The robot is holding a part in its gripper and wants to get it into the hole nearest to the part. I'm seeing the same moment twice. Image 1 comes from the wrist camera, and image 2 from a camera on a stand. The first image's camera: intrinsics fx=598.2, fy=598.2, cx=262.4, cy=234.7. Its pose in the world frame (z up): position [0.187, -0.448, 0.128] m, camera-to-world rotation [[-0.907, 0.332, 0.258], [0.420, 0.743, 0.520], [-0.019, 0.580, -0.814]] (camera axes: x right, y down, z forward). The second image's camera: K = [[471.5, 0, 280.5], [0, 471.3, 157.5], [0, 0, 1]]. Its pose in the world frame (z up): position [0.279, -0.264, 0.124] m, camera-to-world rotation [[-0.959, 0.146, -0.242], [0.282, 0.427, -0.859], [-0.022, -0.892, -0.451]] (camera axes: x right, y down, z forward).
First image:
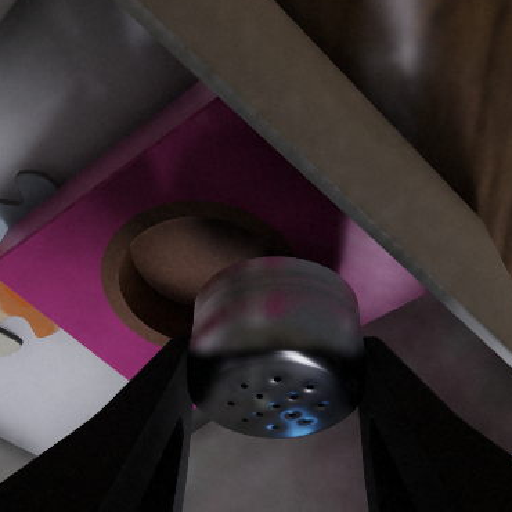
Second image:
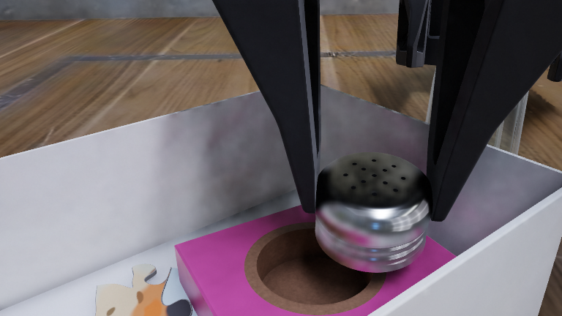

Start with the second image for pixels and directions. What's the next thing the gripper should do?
Swing the part's rear end 8° away from the viewer, pivoting on its leading end. Shift the part 16.5 mm to the left and 2.5 mm toward the viewer. Then slide it straight in.

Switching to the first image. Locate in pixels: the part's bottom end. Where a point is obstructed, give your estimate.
(276, 313)

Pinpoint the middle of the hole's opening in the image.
(202, 285)

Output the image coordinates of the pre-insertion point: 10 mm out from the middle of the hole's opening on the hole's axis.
(197, 316)

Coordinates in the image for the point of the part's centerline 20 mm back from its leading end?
(276, 400)

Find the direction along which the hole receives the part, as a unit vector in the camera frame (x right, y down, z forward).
[0.02, -0.58, 0.81]

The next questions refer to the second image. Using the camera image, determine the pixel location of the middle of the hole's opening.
(314, 262)

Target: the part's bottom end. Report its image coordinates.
(369, 231)

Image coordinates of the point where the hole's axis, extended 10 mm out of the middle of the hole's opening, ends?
(315, 236)

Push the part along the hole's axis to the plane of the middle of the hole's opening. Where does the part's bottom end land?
(367, 261)

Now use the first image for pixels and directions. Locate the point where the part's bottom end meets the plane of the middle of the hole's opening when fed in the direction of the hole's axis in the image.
(276, 277)

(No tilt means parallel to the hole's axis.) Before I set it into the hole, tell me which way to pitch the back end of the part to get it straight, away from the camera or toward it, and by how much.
Toward the camera by 8°

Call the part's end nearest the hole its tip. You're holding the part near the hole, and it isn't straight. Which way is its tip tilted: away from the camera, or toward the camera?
toward
